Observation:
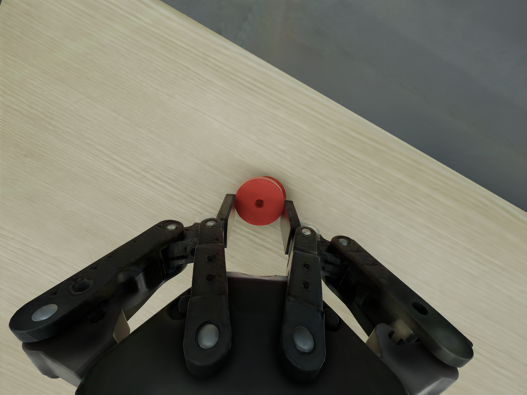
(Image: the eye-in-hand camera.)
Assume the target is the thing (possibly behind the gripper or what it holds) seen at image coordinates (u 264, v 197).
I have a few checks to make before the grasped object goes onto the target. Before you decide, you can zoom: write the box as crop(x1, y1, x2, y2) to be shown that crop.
crop(210, 150, 310, 250)
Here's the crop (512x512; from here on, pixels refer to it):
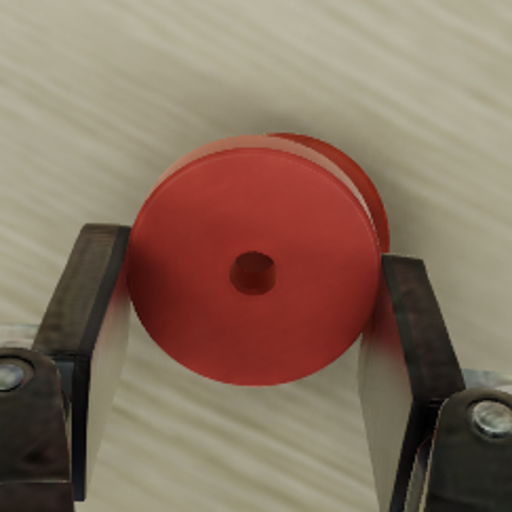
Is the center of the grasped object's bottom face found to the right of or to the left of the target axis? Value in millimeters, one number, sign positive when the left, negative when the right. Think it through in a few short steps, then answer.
Leading end at x=254, y=251, target at x=281, y=242
Gap along the axis ≈ 15.8 mm
Pushed straight on, it lands at x=260, y=239
Its miss has a component of 21.0 px to the left
Scale that way ≈ 5.97 px/mm
Offset = 21.0 / 5.97 = 3.5 mm
So: 3.5
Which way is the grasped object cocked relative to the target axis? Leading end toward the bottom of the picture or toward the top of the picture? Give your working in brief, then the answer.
Leading end at x=254, y=251
10 mm back along its center line: x=253, y=274
If it were straight, that would be at x=250, y=260
The difference has a component of 14.0 px toward the bottom of the picture
At about 7.0 px/mm, that's 14.0 / 7.0 = 2.0 mm
Its rear end leans asin(2.0 / 10) = 12° that way, so its leading end points toward the top of the picture
So: Up
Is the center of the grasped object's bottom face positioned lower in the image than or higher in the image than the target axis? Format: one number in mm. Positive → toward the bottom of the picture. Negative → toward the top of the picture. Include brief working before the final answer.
Leading end at x=254, y=251, target at x=281, y=242
Gap along the axis ≈ 15.8 mm
Pushed straight on, it lands at x=260, y=239
Its miss has a component of 2.8 px toward the top of the picture
Scale that way ≈ 5.94 px/mm
Offset = 2.8 / 5.94 = 0.5 mm
So: -0.5
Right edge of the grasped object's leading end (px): x=375, y=250
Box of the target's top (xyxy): [174, 132, 390, 349]
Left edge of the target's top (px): x=171, y=242
